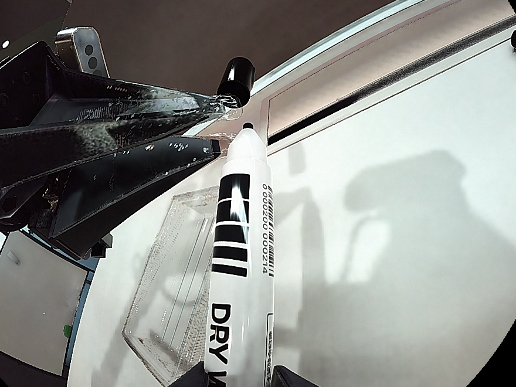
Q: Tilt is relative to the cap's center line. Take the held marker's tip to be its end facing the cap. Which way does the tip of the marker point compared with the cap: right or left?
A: Left

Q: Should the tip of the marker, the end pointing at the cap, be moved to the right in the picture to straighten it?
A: Yes

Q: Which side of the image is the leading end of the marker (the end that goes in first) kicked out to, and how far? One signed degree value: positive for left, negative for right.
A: 4°

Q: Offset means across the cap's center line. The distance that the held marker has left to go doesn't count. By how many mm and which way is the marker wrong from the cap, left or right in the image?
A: 8.0 mm right

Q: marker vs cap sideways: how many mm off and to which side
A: 8.0 mm, right

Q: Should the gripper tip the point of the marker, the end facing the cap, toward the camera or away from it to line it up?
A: Away from it

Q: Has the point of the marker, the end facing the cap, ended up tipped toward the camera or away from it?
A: Toward the camera
